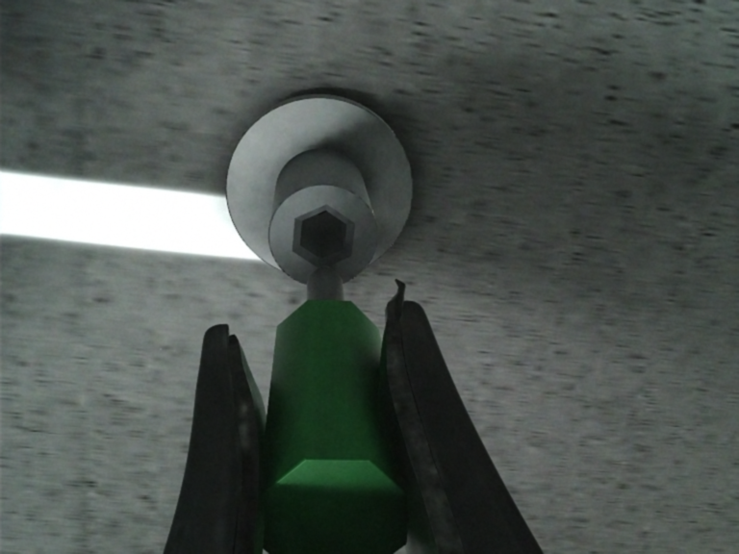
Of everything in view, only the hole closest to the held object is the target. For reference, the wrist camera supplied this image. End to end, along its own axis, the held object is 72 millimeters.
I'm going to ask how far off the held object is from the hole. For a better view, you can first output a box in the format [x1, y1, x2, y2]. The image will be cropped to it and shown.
[200, 160, 430, 390]
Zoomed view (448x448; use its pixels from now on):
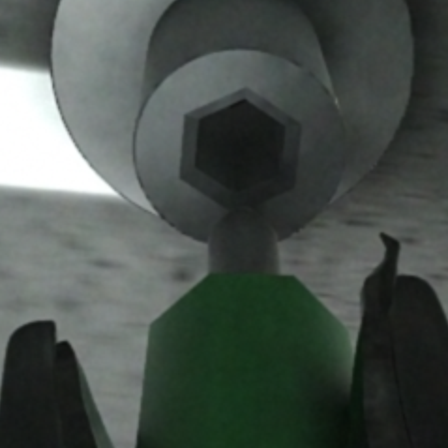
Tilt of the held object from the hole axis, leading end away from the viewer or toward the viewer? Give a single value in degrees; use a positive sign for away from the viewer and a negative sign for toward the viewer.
0.2
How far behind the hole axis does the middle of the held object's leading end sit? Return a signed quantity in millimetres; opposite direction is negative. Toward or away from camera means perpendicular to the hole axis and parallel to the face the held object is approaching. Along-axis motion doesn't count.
7
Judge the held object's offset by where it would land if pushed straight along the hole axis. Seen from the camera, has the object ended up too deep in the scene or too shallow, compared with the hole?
Too deep
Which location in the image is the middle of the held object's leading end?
x=242, y=219
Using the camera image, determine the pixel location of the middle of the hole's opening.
x=240, y=151
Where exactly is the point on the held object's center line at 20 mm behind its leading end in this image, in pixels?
x=245, y=300
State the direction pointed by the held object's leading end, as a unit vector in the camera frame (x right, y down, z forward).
[-0.08, -0.37, 0.93]
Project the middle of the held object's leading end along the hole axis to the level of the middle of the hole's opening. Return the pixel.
x=241, y=216
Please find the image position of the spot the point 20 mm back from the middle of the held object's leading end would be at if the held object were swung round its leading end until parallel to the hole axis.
x=247, y=300
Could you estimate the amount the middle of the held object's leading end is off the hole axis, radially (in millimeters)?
7
